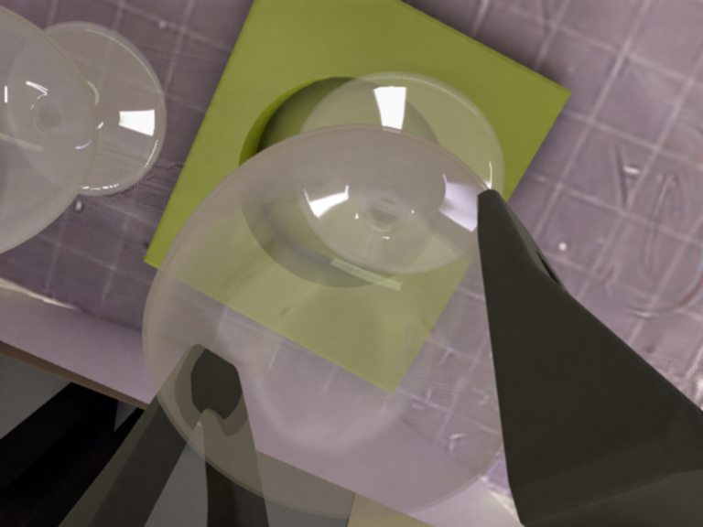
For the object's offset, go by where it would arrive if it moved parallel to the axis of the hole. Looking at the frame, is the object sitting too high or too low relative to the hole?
Too high
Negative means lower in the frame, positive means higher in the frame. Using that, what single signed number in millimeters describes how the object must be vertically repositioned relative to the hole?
-5.6 mm
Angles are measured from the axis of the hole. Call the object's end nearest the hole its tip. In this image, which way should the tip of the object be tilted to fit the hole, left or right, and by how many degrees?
Left, 2 degrees
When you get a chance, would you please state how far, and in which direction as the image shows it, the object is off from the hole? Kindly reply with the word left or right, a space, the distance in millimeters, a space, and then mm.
right 20.4 mm
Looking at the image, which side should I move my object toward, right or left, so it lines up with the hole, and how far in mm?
Left, 20.4 mm
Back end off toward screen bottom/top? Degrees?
Toward screen bottom, 11°
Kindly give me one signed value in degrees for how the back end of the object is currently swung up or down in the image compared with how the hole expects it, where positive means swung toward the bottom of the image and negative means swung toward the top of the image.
+11°
